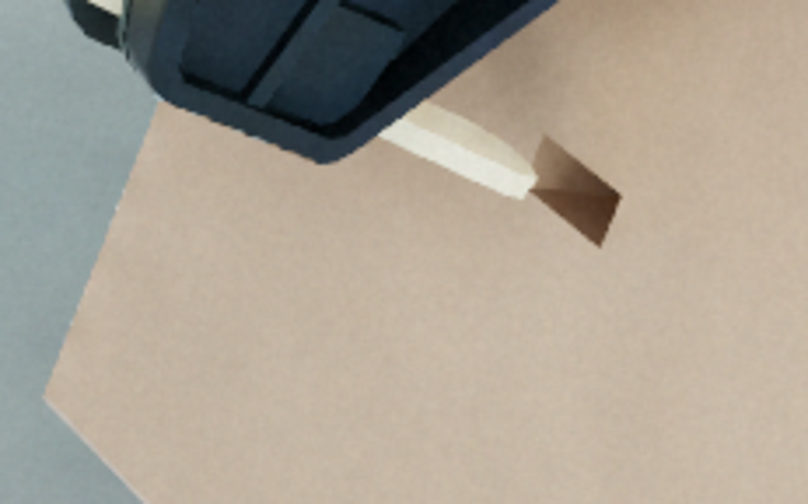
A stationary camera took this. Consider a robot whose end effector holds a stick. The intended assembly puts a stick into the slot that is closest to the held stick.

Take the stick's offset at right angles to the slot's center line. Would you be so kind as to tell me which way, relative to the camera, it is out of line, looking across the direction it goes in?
Toward the camera

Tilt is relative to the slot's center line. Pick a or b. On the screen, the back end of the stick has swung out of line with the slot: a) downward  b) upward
b

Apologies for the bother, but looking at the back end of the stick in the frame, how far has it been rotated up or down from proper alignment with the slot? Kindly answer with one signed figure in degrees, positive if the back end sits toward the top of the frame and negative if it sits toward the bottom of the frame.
+14°
